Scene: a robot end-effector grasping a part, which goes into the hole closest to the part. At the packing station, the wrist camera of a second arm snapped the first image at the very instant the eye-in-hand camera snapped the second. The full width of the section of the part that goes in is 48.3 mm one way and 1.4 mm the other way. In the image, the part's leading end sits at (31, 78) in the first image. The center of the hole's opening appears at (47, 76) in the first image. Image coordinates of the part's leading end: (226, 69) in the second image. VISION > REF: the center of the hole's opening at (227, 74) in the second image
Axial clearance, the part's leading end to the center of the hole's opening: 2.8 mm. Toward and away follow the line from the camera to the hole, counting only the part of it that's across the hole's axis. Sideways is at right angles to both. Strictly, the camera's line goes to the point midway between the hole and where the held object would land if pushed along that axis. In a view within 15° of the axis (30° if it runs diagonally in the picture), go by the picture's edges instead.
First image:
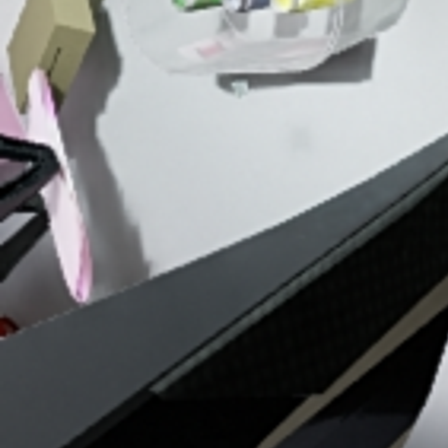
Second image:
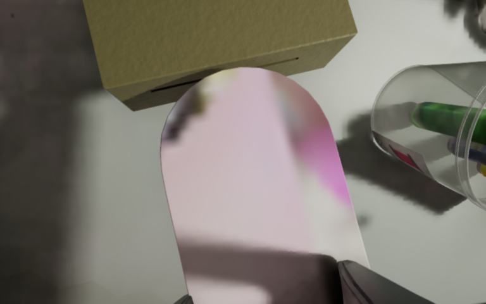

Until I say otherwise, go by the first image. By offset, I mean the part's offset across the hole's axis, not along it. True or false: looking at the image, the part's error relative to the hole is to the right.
False
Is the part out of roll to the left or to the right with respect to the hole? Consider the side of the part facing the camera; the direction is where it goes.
Left
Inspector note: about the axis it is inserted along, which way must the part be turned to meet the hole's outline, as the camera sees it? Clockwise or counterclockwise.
clockwise
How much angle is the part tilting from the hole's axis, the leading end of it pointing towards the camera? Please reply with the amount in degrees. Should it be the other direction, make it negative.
1
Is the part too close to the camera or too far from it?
Too close
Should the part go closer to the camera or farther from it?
Farther
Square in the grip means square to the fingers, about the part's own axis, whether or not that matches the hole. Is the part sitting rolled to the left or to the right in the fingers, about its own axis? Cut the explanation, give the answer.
Right
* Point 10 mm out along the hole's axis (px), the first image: (50, 91)
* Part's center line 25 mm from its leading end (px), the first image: (39, 116)
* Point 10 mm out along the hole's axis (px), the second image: (235, 103)
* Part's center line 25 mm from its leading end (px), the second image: (248, 156)
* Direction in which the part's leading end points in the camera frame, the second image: [-0.25, -0.97, 0.07]
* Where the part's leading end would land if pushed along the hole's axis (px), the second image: (223, 60)
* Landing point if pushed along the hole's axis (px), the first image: (30, 74)
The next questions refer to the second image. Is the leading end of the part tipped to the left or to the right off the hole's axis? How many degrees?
1° right
